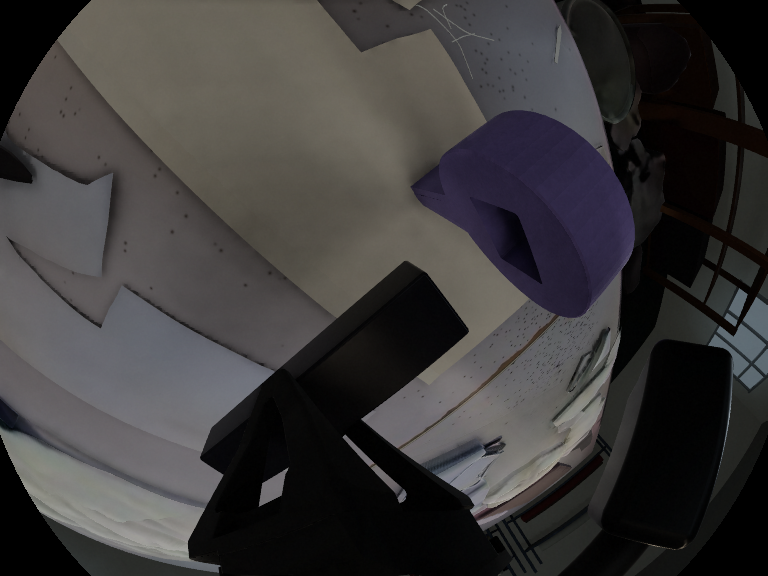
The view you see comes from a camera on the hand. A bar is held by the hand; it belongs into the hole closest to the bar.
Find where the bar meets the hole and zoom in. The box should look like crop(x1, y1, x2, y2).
crop(200, 156, 620, 576)
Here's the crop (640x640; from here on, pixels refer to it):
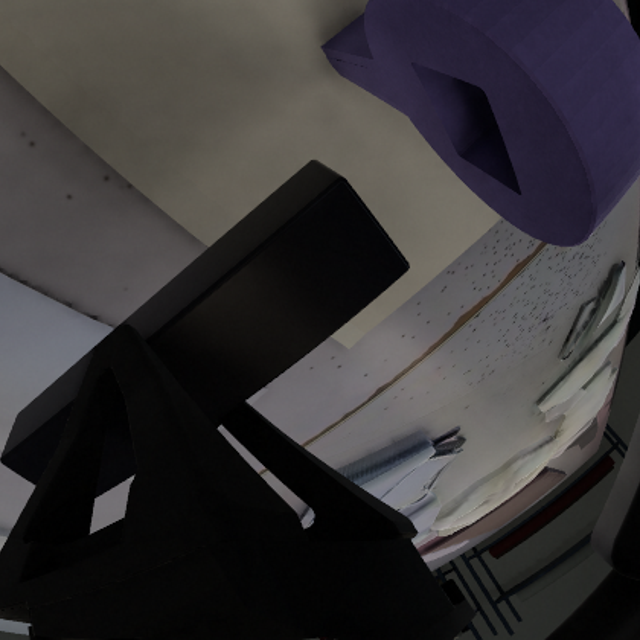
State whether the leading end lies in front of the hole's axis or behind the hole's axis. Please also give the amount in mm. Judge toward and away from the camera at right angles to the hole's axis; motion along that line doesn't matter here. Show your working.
Leading end at (362, 210), hole at (468, 128)
Gap along the axis ≈ 33.6 mm
Pushed straight in, it lands at (448, 134)
Its miss has a component of 19.0 px away from the viewer
Scale that way ≈ 1.2 px/mm
Offset = 19.0 / 1.2 = 15.8 mm
Answer: behind, 15.8 mm
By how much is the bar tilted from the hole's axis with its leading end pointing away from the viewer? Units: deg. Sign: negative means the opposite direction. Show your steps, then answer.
If it were straight, the bar would be seen about 87° from end-on
It's seen about 84° from end-on
Its back end leans 87 - 84 = 3° toward the viewer, so its leading end points away from the viewer
Answer: 3
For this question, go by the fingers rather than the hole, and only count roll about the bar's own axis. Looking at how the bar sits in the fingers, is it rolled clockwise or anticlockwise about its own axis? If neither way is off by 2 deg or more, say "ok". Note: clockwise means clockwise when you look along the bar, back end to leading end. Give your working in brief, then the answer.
Across its leading end, its midline runs from (327, 164) to (393, 250)
Square in the fingers, that would run from (334, 169) to (385, 243)
So it's rolled about 15° anticlockwise
Answer: anticlockwise
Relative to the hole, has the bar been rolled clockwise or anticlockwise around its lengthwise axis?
anticlockwise
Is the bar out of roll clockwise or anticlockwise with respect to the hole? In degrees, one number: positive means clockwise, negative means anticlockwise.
-13
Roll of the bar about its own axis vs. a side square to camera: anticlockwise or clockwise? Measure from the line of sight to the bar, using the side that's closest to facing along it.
clockwise
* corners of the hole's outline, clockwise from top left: (409, 61), (483, 88), (522, 197), (457, 155)
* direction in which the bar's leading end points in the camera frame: [0.76, -0.65, -0.02]
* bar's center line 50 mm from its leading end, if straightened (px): (230, 319)
